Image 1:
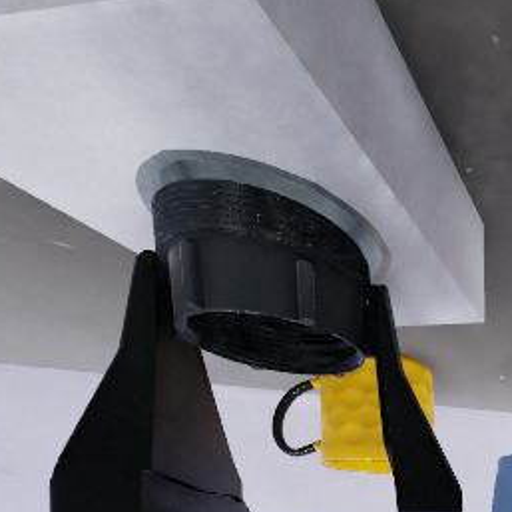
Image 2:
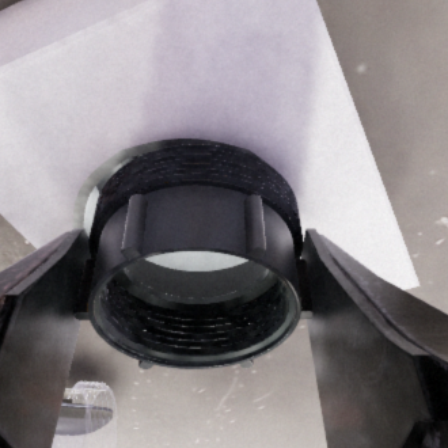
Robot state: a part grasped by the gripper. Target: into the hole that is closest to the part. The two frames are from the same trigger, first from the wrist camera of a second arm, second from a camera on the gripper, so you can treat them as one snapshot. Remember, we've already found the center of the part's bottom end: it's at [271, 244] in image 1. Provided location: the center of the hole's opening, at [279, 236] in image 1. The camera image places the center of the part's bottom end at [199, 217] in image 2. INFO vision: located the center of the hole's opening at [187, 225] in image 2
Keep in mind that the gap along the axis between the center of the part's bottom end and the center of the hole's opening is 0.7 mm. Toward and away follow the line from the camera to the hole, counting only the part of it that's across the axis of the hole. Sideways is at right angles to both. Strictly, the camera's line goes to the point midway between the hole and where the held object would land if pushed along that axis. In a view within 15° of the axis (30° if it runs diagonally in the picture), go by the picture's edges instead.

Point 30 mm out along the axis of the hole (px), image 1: [284, 335]
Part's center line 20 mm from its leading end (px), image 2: [197, 275]
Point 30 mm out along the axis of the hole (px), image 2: [184, 315]
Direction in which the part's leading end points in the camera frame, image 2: [-0.02, -0.65, 0.76]
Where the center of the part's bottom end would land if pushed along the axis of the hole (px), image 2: [199, 215]
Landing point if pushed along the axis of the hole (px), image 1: [271, 241]
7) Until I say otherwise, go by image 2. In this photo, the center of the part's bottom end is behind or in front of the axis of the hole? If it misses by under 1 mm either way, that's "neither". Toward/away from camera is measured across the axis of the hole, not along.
In front
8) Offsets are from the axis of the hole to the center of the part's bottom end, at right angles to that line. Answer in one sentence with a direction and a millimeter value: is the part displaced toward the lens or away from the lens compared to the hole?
It is displaced 4.3 mm toward the lens.
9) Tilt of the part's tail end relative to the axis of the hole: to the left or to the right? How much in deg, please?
0.9 degrees left
